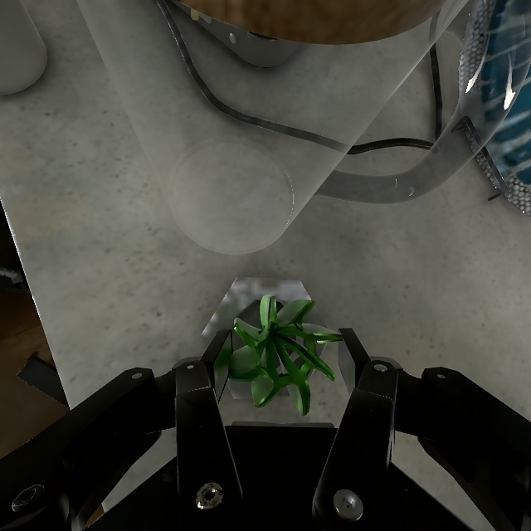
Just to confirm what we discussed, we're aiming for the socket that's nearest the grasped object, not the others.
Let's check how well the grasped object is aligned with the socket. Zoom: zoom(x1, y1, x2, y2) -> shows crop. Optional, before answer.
zoom(190, 250, 350, 410)
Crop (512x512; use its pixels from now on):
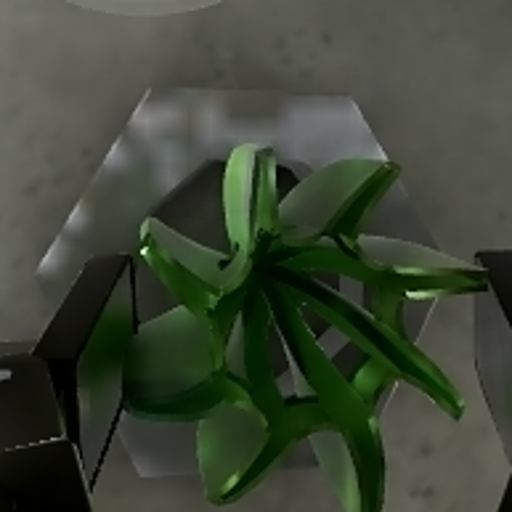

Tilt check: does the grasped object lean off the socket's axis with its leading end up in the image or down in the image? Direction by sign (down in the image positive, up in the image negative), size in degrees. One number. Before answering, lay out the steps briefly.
Leading end at [256, 268]
50 mm back along its center line: [314, 339]
If it were straight, that would be at [320, 286]
The difference has a component of 53.3 px down in the image
At about 6.85 px/mm, that's 53.3 / 6.85 = 7.8 mm
Its tail end leans asin(7.8 / 50) = 9° that way, so its leading end points up in the image
Final answer: -9

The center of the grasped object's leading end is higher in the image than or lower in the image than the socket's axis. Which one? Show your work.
Leading end at [256, 268], socket at [252, 272]
Gap along the axis ≈ 3.1 mm
Pushed straight in, it lands at [253, 267]
Its miss has a component of 5.2 px up in the image
Scale that way ≈ 4.83 px/mm
Offset = 5.2 / 4.83 = 1.1 mm
Final answer: higher

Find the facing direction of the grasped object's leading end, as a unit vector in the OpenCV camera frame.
[-0.16, 0.04, 0.99]
